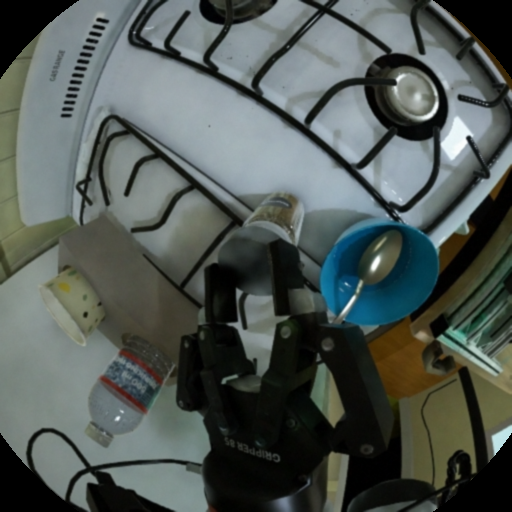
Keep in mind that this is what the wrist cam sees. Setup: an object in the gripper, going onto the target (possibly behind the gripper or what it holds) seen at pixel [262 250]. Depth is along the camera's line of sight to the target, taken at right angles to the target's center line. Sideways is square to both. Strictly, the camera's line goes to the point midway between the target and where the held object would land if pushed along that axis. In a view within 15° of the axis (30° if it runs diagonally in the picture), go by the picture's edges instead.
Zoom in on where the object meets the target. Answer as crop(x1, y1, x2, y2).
crop(180, 180, 310, 310)
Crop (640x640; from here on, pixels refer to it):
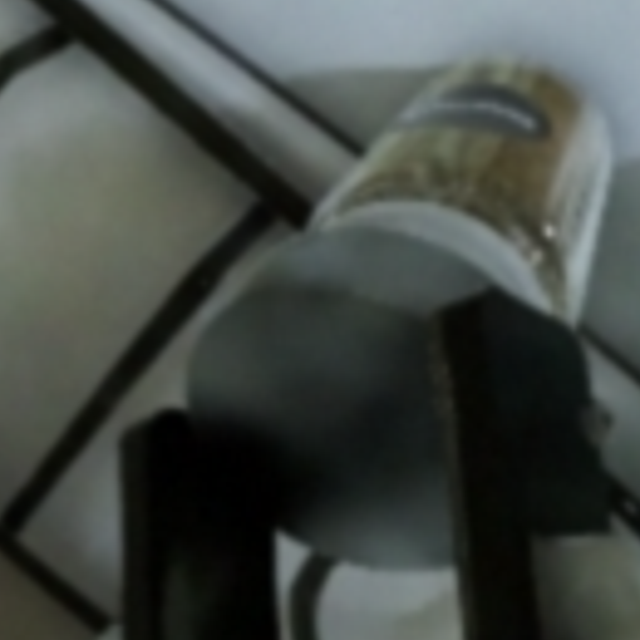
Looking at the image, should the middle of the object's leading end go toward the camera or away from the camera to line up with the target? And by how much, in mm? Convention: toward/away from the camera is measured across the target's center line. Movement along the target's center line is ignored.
0.0 mm
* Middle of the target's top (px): (408, 345)
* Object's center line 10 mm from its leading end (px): (362, 426)
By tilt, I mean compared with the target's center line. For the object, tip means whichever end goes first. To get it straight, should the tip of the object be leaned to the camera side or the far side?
Lean it 9° to the far side.
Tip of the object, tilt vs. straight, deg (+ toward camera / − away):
9°
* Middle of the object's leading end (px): (388, 376)
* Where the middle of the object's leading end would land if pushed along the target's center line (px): (405, 343)
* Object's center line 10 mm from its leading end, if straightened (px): (366, 416)
